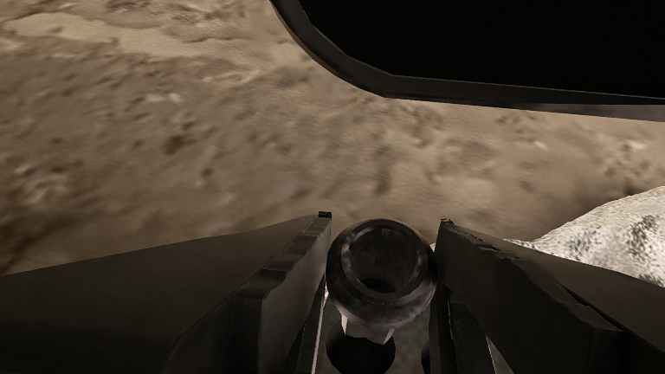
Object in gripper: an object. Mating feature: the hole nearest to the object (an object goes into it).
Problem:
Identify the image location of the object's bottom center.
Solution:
(371, 308)

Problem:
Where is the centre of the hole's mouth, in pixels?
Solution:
(360, 346)

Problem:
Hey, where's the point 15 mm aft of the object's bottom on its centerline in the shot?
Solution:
(377, 284)

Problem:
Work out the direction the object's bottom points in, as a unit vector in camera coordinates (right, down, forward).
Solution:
[-0.02, 0.53, 0.85]

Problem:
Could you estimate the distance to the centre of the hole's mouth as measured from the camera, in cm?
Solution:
14.3 cm

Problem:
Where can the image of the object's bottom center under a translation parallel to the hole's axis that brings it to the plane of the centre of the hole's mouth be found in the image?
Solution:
(359, 355)

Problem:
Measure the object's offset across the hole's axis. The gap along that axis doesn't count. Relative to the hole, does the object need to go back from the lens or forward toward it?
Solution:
Back from the lens, 2.7 mm.

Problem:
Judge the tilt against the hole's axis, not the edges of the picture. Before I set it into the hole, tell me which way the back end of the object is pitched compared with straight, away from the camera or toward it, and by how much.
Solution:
Toward the camera by 15°

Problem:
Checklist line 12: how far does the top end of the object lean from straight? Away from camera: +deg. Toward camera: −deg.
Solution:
-15°
